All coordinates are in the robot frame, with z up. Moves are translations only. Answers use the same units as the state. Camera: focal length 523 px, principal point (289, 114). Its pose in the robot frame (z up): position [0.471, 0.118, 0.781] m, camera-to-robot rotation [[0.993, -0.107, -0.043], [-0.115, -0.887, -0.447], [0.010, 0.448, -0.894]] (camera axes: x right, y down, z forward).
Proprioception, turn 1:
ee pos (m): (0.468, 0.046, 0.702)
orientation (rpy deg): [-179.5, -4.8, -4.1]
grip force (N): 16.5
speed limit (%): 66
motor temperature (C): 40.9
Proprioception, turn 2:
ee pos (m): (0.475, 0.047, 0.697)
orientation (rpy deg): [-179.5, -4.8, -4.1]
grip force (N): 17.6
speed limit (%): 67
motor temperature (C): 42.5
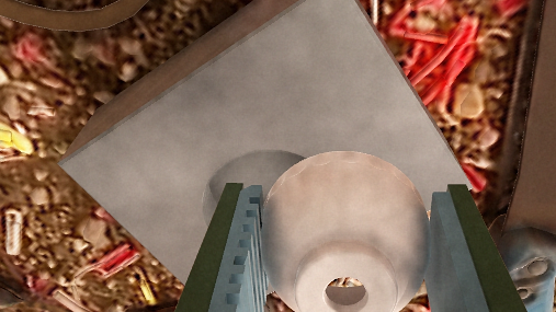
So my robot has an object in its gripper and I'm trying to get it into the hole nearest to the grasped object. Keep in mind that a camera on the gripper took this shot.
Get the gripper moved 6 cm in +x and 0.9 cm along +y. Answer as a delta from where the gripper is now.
(0.060, 0.009, 0.000)
